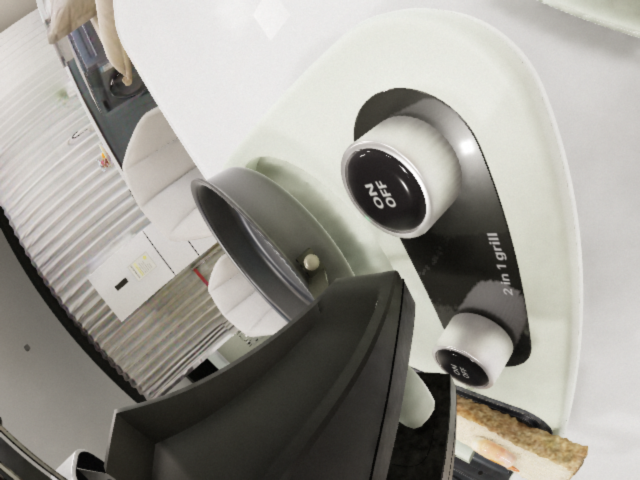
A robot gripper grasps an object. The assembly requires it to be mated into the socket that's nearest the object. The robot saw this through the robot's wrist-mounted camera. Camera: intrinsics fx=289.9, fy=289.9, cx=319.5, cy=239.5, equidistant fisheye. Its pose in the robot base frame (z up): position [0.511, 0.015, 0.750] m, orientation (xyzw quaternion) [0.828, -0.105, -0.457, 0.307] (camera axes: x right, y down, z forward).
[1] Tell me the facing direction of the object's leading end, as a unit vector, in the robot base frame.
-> [0.01, 0.01, -1.00]
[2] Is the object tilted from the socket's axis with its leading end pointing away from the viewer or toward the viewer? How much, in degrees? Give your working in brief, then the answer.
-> If it were straight, the object would be seen about 72° from end-on
It's seen about 73° from end-on
Its tail end leans 73 - 72 = 1° away from the viewer, so its leading end points toward the viewer
So: 1 degree toward
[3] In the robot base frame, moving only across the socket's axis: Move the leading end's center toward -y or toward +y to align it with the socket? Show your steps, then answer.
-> Move toward the bottom of the picture ≈ 14.4 mm, along [0.44, -0.90, 0.00]
Move away from the viewer ≈ -16.2 mm, along [-0.90, -0.44, 0.00]
y: 14.4 × -0.9 + -16.2 × -0.44 = -5.8 mm
So: -y
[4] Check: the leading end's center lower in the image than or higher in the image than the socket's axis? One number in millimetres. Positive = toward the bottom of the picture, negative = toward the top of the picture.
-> -14.4
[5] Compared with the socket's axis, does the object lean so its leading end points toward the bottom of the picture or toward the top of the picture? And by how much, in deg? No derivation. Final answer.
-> 1 degree up
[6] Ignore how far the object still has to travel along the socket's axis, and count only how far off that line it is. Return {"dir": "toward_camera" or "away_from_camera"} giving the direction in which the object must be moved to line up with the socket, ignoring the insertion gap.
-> {"dir": "toward_camera"}
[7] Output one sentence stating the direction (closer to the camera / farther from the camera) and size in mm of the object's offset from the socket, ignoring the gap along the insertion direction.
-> The object is 16.2 mm farther from the camera.
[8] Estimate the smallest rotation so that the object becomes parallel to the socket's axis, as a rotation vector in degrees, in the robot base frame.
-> [-1, 0, 0]
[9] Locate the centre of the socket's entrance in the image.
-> [312, 255]
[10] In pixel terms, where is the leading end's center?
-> [291, 247]
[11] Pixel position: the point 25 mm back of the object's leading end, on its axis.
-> [267, 269]
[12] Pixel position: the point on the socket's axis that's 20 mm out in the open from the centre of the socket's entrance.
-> [292, 274]
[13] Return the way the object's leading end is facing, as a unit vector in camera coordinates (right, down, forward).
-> [0.69, -0.61, 0.38]
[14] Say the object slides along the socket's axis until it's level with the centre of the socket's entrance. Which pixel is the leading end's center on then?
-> [294, 245]
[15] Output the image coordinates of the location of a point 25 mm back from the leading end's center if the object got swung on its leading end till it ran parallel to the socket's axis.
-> [267, 268]
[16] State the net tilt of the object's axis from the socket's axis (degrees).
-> 1
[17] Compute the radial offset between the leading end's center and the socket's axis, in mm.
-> 21.7
